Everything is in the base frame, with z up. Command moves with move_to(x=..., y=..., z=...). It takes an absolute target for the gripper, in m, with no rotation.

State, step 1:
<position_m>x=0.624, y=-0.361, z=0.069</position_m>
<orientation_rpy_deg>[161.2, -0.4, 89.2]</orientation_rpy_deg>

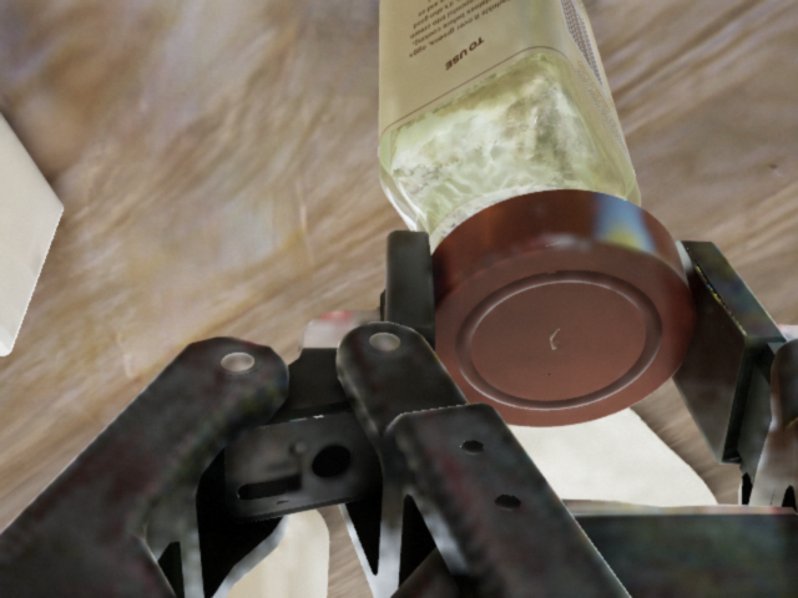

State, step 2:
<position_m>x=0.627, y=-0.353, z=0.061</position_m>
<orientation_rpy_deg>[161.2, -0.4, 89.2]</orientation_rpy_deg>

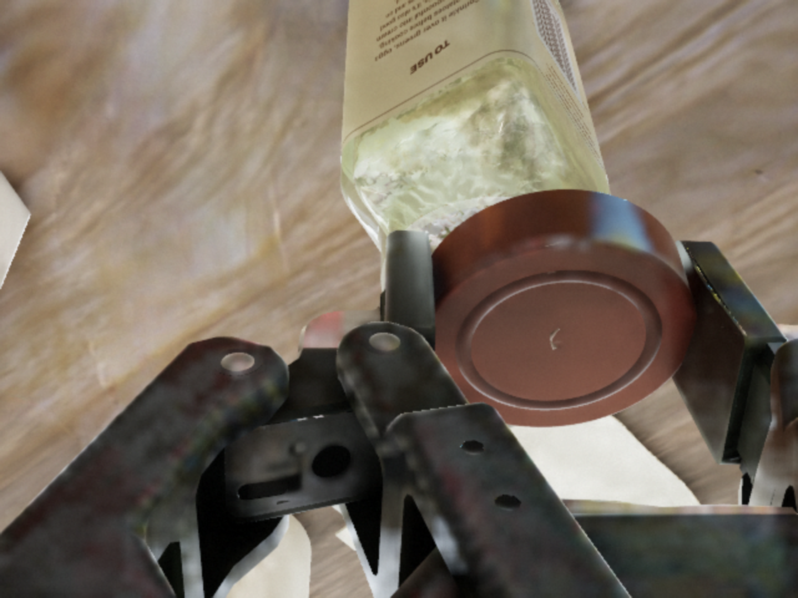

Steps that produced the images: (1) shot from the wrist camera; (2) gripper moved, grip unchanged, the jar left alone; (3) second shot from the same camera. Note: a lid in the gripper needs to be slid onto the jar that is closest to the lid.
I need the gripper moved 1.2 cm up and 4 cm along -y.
move_to(x=0.627, y=-0.393, z=0.073)

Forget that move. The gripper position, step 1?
x=0.624, y=-0.361, z=0.069
